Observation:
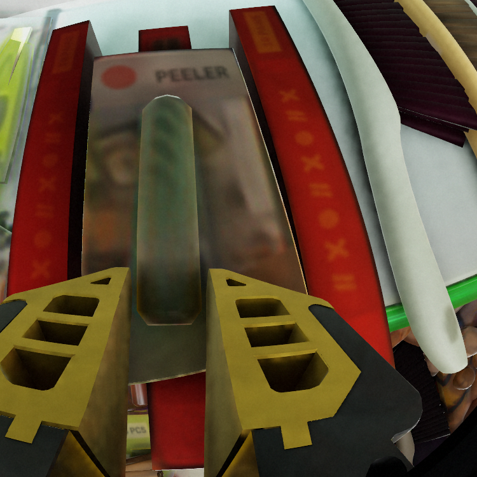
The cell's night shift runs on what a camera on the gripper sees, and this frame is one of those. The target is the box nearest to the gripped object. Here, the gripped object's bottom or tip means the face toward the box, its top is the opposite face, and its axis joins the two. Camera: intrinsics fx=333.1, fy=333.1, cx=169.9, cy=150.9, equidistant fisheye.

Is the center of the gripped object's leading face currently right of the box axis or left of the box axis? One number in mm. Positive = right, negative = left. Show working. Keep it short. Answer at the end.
Bottom at (173, 183), box at (175, 190)
Gap along the axis ≈ 6.4 mm
Pushed straight on, it lands at (175, 191)
Its miss has a component of 0.3 px left
Scale that way ≈ 2.6 px/mm
Offset = 0.3 / 2.6 = 0.1 mm
Answer: -0.1

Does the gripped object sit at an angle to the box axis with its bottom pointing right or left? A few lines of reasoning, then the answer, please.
Bottom at (173, 183)
10 mm back along its center line: (173, 170)
If it were straight, that would be at (169, 170)
The difference has a component of 3.5 px right
At about 2.93 px/mm, that's 3.5 / 2.93 = 1.2 mm
Its top leans asin(1.2 / 10) = 7° that way, so its bottom points left
Answer: Left

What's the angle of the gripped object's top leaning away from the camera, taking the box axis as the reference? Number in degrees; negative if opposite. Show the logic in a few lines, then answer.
Bottom at (173, 183)
10 mm back along its center line: (173, 170)
If it were straight, that would be at (169, 170)
The difference has a component of 0.8 px toward the camera
At about 2.55 px/mm, that's 0.8 / 2.55 = 0.3 mm
Its top leans asin(0.3 / 10) = 2° that way, so its bottom points away from the camera
Answer: -2

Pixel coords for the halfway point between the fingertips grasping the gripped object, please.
(169, 278)
